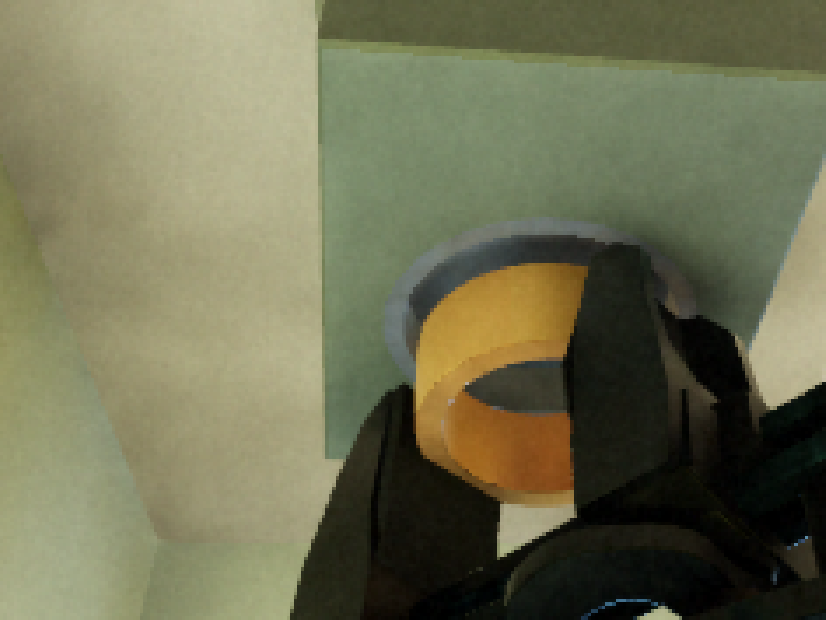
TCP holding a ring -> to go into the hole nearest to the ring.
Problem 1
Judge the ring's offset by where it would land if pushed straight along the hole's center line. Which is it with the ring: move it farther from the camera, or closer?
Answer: Move it closer to the camera, 2.6 mm.
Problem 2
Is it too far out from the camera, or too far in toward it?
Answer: Too far out from the camera, 2.6 mm.
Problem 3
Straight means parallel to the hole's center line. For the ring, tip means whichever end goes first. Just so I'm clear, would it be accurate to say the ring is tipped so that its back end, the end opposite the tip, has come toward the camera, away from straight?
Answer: Yes
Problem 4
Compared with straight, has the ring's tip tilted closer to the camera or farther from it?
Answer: Farther from the camera.
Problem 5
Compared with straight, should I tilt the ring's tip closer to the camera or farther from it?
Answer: Closer to the camera.
